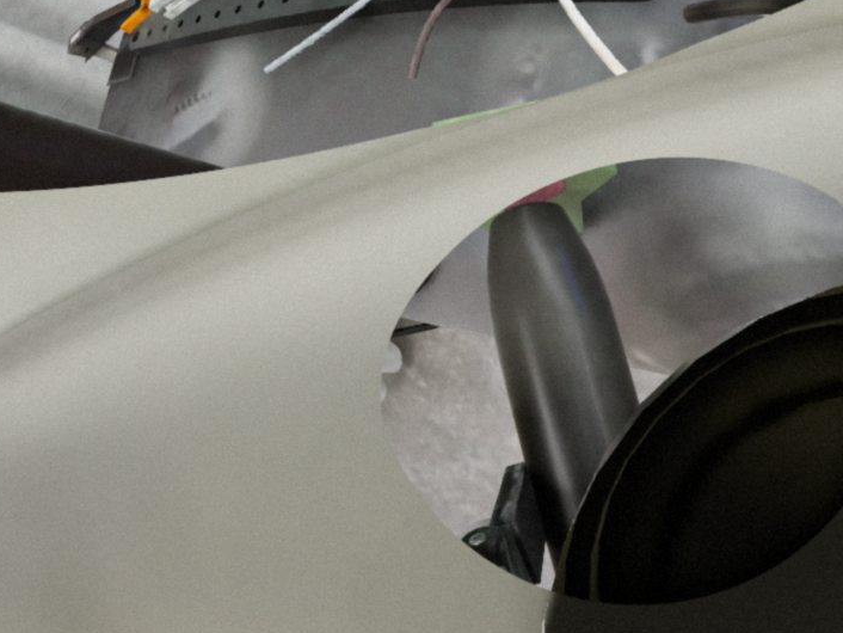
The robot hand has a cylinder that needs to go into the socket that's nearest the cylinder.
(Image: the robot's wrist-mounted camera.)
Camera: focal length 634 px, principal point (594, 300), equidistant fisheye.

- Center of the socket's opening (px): (514, 192)
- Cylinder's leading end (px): (525, 215)
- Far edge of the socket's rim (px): (516, 207)
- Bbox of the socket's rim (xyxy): [466, 174, 563, 208]
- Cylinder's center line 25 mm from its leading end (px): (544, 286)
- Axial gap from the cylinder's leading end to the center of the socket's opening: 0.0076 m
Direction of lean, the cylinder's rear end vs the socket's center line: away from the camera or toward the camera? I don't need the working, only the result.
Toward
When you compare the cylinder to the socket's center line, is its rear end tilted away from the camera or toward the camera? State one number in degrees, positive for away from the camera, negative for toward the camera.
-4
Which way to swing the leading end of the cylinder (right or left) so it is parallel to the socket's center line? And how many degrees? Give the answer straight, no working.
Right, 5 degrees
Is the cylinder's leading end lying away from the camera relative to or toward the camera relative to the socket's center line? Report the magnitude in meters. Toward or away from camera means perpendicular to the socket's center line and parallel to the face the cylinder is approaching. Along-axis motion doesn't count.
Away, 0.0019 m
